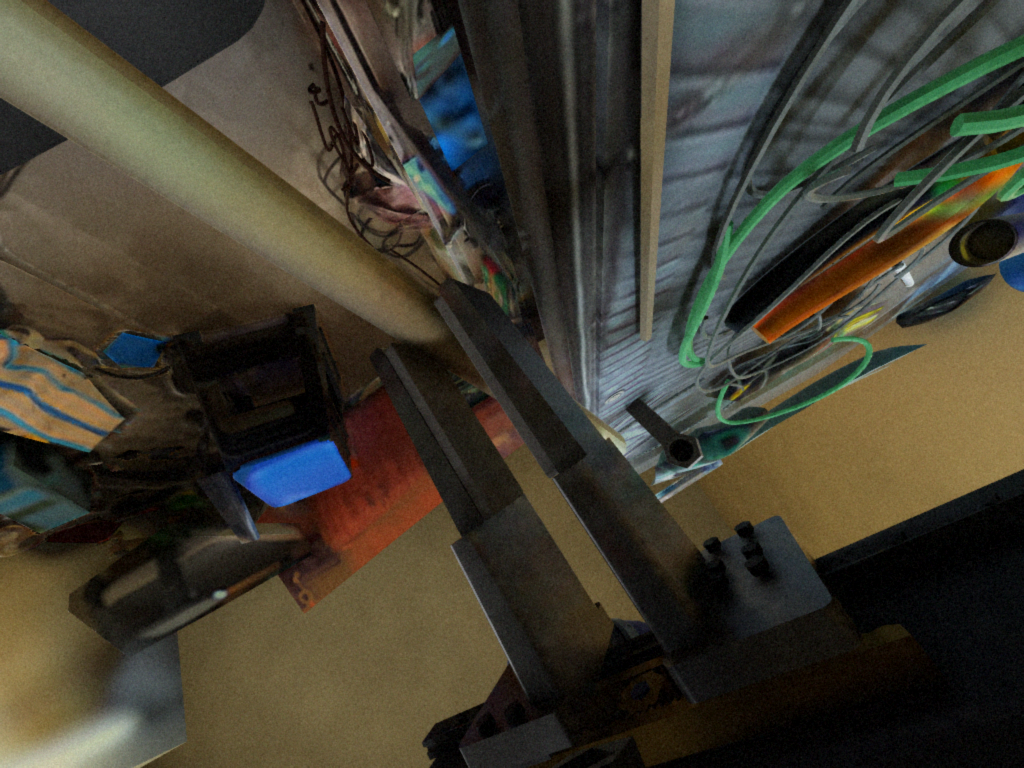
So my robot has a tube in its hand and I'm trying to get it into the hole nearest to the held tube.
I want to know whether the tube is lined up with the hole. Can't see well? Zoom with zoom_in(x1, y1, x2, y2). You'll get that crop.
zoom_in(570, 340, 720, 490)
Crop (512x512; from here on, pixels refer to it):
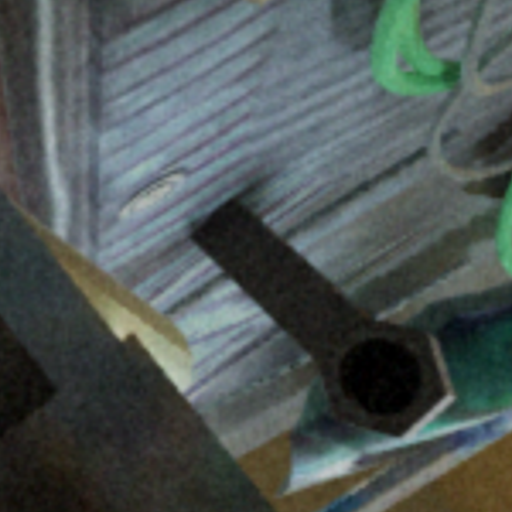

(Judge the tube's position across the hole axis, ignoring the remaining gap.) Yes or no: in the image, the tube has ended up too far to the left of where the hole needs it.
Yes

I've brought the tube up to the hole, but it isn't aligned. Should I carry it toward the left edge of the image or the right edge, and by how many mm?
The right edge, 13.8 mm

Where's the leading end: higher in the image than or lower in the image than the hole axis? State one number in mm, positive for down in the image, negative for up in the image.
+3.8
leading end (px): (139, 371)
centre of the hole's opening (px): (379, 376)
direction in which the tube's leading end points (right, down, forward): [0.63, 0.43, 0.65]

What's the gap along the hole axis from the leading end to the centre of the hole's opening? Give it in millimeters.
Can't tell exactly when looking along the axis: probably 125 to 157 mm. A look from the side would settle it.
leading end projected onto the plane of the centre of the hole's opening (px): (310, 395)
